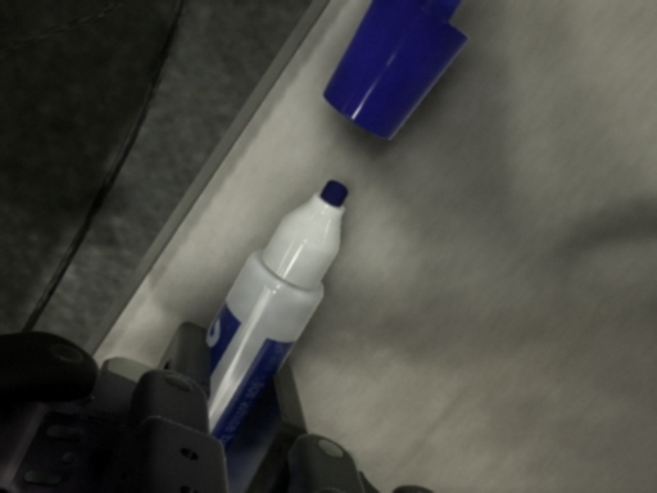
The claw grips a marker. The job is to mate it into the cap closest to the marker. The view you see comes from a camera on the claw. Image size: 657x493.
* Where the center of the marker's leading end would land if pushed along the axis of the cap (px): (377, 127)
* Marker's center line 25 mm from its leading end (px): (281, 284)
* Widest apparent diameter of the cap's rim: 72 px
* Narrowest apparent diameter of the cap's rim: 12 px
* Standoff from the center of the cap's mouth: 12.9 mm
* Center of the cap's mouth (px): (356, 116)
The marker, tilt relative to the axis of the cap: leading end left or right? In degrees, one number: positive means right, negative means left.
-3
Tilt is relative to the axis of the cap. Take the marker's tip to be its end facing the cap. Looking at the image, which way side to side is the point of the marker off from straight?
Left
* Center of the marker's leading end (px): (341, 181)
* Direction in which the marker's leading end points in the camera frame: [0.49, -0.82, -0.30]
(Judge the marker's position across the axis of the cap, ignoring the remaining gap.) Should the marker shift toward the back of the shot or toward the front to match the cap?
Toward the front
